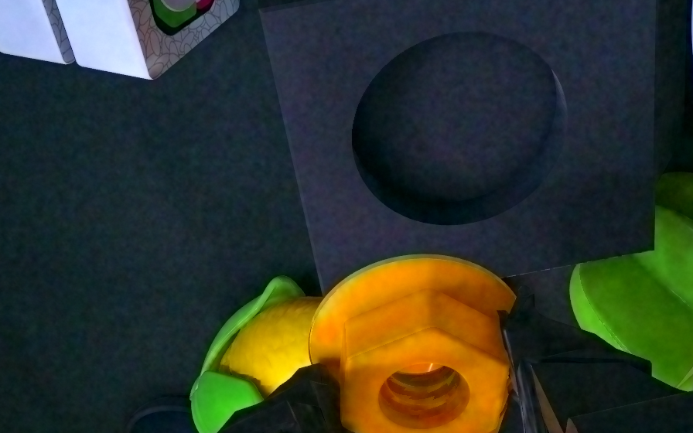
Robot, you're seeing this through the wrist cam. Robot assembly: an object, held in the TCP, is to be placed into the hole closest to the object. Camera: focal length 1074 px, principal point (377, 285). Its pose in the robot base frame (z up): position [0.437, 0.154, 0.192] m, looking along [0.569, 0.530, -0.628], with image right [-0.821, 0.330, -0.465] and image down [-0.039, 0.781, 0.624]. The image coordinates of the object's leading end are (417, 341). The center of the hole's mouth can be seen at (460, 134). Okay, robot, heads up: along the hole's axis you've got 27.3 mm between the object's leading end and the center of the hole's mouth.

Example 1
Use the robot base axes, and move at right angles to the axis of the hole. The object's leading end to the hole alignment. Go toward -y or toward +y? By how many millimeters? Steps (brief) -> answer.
Move to the right ≈ 15.7 mm, along [-0.82, 0.07, -0.57]
Move further from the camera ≈ -17.9 mm, along [0.10, 0.99, -0.02]
y: 15.7 × 0.07 + -17.9 × 0.99 = -16.6 mm
So: -y, 16.6 mm
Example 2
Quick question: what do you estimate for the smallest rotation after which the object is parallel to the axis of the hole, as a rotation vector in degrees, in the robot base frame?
[0, -4, 1]
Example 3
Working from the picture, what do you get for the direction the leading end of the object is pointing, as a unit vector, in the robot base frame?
[0.51, -0.09, -0.86]
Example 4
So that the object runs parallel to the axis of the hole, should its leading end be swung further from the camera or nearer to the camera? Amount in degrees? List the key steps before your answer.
If it were straight, the object would be seen about 41° from end-on
It's seen about 42° from end-on
Its back end leans 42 - 41 = 1° further from the camera, so its leading end points nearer to the camera
So: further, 1 degree
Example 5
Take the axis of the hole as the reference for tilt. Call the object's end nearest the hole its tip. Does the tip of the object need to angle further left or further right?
Further left
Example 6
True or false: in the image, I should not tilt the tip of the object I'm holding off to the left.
False
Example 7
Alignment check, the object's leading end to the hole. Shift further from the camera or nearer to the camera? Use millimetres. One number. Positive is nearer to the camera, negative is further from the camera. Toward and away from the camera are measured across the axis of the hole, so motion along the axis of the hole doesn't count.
17.9
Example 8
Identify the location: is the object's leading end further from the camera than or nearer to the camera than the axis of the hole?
further
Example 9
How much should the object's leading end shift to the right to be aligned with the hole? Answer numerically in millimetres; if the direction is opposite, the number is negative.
15.7
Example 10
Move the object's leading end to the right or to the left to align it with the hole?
right
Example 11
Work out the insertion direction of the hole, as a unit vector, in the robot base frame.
[0.57, -0.08, -0.82]
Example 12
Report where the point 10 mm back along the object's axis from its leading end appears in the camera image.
(422, 385)
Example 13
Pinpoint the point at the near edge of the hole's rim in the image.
(436, 36)
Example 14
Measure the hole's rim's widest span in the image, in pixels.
220 px
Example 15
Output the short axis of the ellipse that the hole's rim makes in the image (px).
188 px
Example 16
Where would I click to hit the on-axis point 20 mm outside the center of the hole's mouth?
(482, 197)
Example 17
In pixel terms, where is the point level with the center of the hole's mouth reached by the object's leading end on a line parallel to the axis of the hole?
(396, 243)
